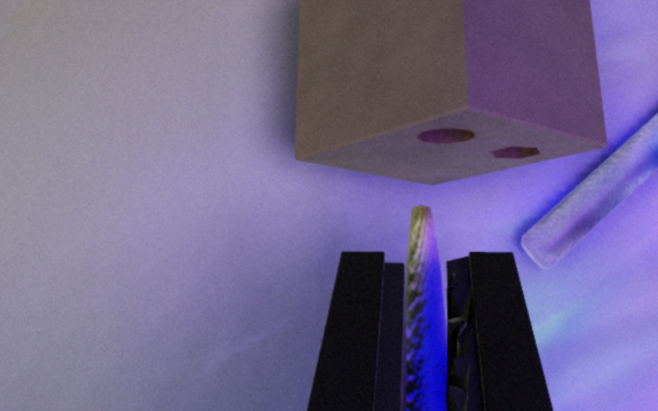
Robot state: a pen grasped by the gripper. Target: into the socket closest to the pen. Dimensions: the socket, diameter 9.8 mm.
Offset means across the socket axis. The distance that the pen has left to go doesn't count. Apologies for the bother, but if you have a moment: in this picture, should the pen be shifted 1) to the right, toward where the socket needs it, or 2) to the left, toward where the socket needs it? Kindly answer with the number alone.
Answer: 1
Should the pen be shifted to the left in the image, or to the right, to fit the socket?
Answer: It should be shifted to the right.
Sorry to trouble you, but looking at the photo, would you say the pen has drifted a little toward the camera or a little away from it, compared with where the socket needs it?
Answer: away
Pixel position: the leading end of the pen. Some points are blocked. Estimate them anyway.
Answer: (421, 204)
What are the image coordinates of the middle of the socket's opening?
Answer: (446, 136)
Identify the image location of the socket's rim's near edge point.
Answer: (446, 128)
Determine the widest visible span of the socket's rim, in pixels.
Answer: 58
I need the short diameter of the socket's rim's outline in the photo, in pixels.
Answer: 15
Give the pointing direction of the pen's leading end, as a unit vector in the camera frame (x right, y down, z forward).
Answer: [-0.01, -0.93, 0.38]
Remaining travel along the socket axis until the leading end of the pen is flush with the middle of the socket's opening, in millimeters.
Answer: 11.2 mm
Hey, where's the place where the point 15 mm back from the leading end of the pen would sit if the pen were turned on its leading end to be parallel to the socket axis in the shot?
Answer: (424, 299)
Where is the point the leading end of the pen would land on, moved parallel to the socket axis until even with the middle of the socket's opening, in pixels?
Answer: (419, 139)
